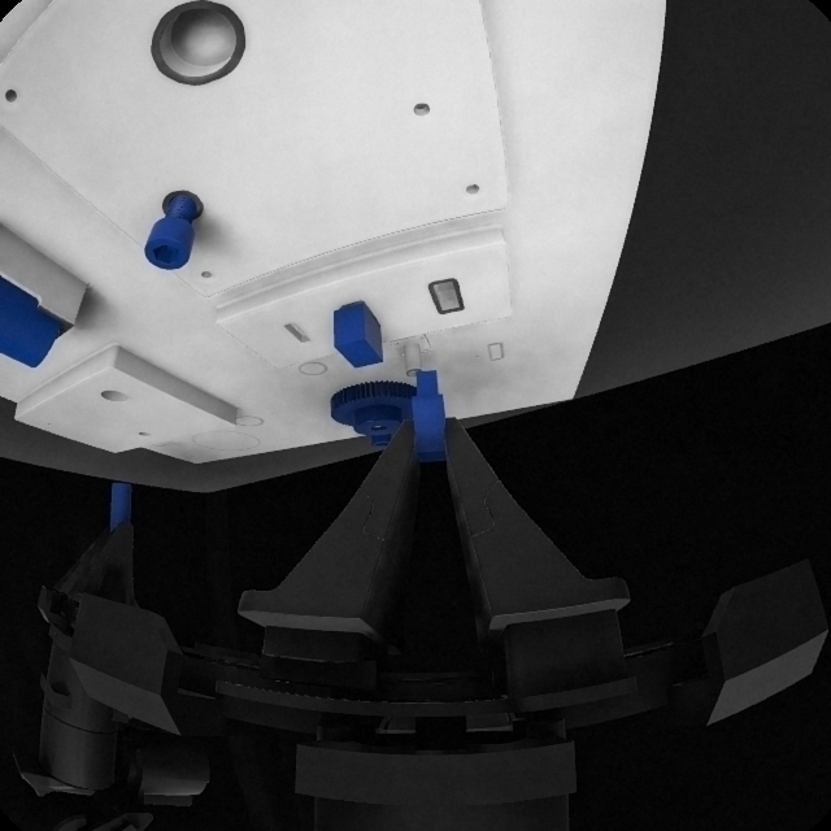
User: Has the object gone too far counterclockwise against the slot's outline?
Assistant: No
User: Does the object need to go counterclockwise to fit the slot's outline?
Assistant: Yes
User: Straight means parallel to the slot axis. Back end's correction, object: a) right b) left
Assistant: a
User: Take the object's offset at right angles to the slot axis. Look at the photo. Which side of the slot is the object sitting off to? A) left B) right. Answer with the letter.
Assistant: A
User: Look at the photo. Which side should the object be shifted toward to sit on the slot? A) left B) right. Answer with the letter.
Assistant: B
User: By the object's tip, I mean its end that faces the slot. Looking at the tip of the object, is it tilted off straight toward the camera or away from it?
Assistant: Away
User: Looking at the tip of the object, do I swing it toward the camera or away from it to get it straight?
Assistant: Toward
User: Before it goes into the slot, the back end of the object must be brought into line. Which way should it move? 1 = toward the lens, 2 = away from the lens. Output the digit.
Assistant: 2
